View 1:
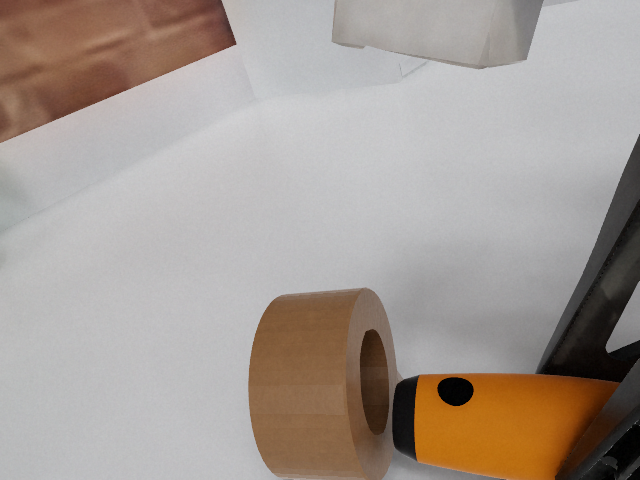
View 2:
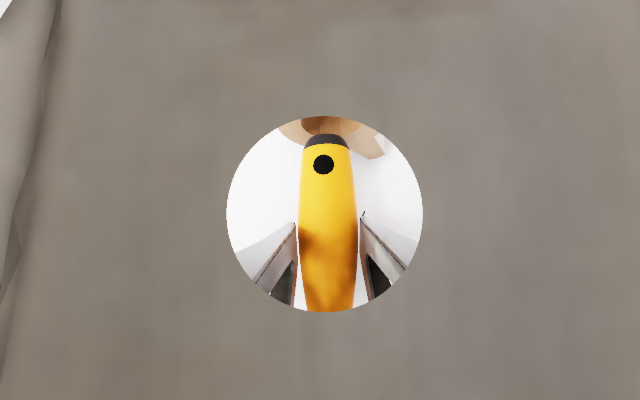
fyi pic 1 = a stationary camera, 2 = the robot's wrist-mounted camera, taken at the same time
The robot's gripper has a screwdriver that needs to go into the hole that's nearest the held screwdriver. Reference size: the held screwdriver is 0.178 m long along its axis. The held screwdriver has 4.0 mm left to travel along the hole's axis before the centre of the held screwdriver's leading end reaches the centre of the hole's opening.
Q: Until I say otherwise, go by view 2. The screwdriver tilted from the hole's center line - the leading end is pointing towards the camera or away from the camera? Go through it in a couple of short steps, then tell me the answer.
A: If it were straight, the screwdriver would be seen about 59° from end-on
It's seen about 65° from end-on
Its rear end leans 65 - 59 = 6° away from the camera, so its leading end points towards the camera
Answer: towards
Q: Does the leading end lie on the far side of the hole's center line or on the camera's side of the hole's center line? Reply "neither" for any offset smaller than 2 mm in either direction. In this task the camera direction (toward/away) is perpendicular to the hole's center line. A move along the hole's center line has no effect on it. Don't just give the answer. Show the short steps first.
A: View 2: leading end at [325, 141], hole at [331, 121]
View 1: leading end at [396, 415], hole at [375, 380]
Let g be the gap along the axis, d the offset away from view 2's camera, and s the offset to the right in view 2
s ≈ -3.1 mm
In view 2 it looks 9.0 mm out along the axis: 0.82 g + 0.58 d + 0.01 s = 9.0
In view 1 it looks 9.1 mm across the axis (down is positive): 0.7 d - 0.72 s = 9.1
Solving: g = 4.1 mm, d = 9.8 mm
Answer: far side
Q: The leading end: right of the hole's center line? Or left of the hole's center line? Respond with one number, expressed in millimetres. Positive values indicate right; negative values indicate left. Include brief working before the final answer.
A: Leading end at [325, 141], hole at [331, 121]
Gap along the axis ≈ 4.0 mm
Pushed straight in, it lands at [325, 134]
Its miss has a component of 6.8 px left
Scale that way ≈ 2.2 px/mm
Offset = 6.8 / 2.2 = 3.1 mm
Answer: -3.1
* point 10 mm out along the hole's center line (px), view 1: [412, 380]
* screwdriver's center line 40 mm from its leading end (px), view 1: [557, 429]
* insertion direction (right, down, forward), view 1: [-0.93, 0.11, 0.36]
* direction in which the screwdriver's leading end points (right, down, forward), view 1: [-0.95, 0.02, 0.31]
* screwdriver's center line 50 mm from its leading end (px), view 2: [328, 250]
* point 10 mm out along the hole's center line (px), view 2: [332, 141]
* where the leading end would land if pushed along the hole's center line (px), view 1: [382, 415]
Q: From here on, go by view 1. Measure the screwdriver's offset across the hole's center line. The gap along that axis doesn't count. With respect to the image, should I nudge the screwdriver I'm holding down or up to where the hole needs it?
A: up
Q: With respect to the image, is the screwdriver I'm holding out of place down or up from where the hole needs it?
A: down
